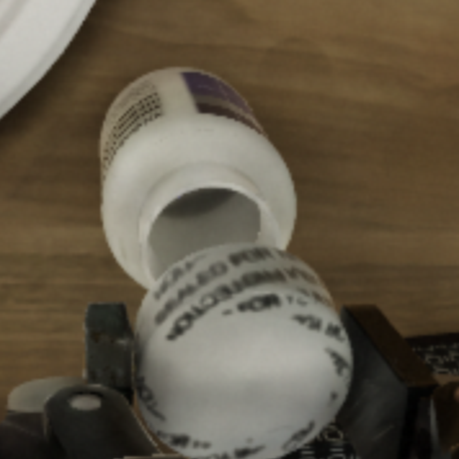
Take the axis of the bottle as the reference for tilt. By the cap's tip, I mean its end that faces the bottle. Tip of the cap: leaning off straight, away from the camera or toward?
Toward

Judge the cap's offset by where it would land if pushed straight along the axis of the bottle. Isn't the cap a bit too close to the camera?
No

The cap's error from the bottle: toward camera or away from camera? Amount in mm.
Away from camera, 3 mm.
